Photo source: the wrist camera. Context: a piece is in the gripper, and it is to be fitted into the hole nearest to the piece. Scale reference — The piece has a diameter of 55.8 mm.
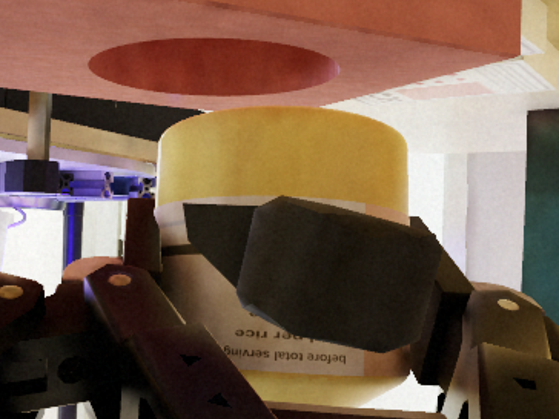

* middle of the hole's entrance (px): (212, 71)
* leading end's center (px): (279, 136)
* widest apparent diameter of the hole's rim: 251 px
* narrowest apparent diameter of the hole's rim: 58 px
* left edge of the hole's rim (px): (90, 71)
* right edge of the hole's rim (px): (340, 72)
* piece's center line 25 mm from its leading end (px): (276, 245)
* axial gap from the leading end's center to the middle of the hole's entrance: 15.3 mm
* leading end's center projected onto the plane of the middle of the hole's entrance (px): (281, 69)
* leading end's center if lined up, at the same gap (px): (209, 136)
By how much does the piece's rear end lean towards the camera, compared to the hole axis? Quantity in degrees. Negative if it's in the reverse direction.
7
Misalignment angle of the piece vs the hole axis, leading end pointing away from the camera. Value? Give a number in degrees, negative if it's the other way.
7
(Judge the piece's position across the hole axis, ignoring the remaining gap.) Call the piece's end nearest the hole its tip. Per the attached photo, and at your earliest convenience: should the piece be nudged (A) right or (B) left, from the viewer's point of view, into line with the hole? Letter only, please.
B
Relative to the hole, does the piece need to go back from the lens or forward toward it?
Back from the lens, 2.6 mm.
